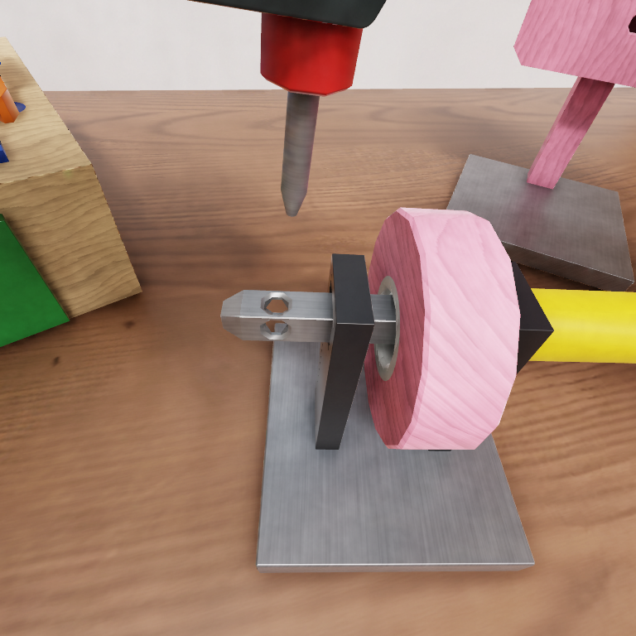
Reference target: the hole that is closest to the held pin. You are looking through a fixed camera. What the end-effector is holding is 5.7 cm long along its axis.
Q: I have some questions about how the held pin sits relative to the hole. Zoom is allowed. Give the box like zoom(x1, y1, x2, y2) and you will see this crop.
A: zoom(40, 60, 410, 430)
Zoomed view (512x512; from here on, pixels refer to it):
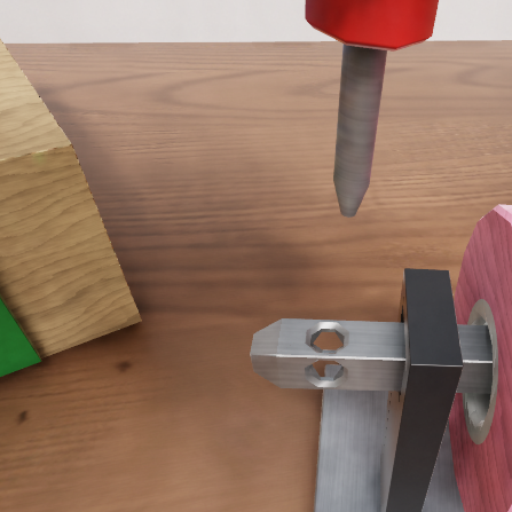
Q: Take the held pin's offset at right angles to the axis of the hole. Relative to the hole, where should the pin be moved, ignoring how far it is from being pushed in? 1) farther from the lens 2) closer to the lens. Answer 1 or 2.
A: 1
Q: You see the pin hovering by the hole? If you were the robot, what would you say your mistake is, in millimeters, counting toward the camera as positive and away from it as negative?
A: +2.3 mm
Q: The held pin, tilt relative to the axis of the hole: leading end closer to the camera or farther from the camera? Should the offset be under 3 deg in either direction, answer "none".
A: none
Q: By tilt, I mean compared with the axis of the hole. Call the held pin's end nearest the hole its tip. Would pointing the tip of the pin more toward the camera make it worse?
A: No
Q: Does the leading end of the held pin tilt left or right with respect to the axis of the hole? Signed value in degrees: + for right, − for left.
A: -4
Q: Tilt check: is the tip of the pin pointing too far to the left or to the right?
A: left
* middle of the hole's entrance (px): (327, 337)
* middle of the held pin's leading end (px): (348, 213)
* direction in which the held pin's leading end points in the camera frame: [-0.14, 0.63, 0.76]
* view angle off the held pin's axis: 55 deg
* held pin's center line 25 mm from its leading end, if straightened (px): (351, 41)
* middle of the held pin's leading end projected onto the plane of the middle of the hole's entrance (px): (345, 345)
